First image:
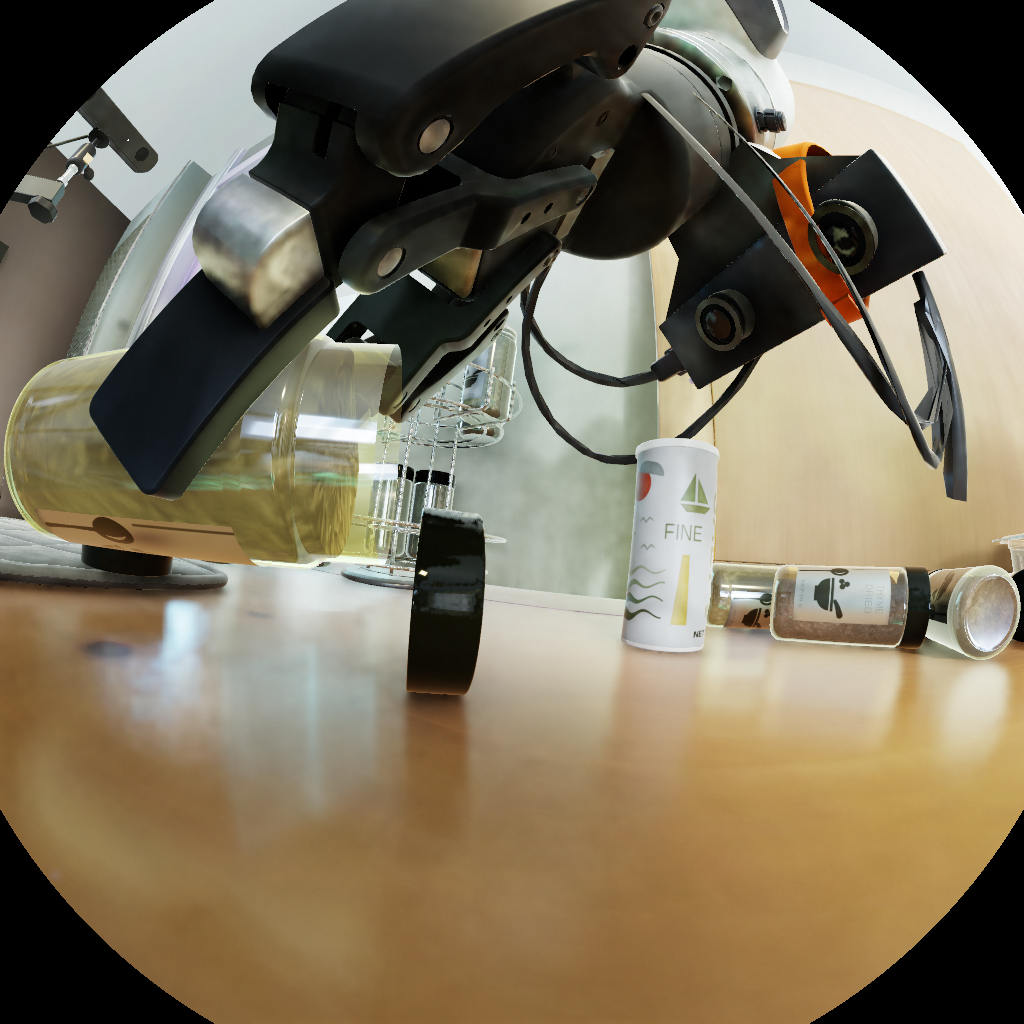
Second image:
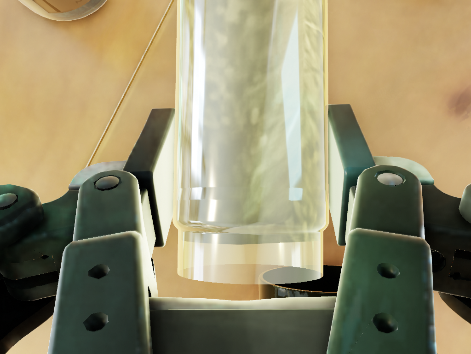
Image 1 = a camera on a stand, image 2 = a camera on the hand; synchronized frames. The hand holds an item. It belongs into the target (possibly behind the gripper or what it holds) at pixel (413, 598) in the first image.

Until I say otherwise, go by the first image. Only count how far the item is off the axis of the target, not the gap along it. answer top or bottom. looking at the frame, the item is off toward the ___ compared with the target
top

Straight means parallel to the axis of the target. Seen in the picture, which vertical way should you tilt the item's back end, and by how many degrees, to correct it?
Up, 4°

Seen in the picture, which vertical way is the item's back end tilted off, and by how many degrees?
Down, 4°

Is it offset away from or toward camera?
Toward

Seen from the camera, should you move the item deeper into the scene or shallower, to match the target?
Deeper

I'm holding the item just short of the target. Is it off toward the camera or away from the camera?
It's off toward the camera.
